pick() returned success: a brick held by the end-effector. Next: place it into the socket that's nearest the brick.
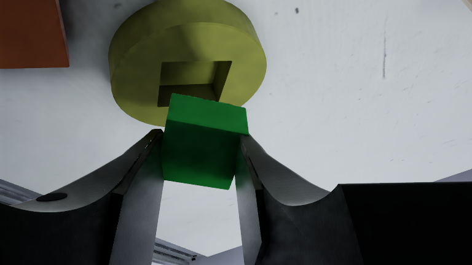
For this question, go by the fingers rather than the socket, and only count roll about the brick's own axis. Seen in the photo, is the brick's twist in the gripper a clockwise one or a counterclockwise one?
It's a clockwise twist.
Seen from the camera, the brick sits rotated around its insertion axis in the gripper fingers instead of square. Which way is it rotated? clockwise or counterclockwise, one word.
clockwise
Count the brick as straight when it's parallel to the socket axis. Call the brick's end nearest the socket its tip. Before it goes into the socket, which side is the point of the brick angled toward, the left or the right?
It's angled toward the right.
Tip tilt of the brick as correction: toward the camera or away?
As correction, the tip should be tilted 23° toward the camera.
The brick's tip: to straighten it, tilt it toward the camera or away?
Toward, by 23°.
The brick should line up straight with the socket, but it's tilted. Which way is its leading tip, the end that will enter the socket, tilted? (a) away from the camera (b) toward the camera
a
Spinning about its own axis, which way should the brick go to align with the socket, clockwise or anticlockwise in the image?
It should go anticlockwise.
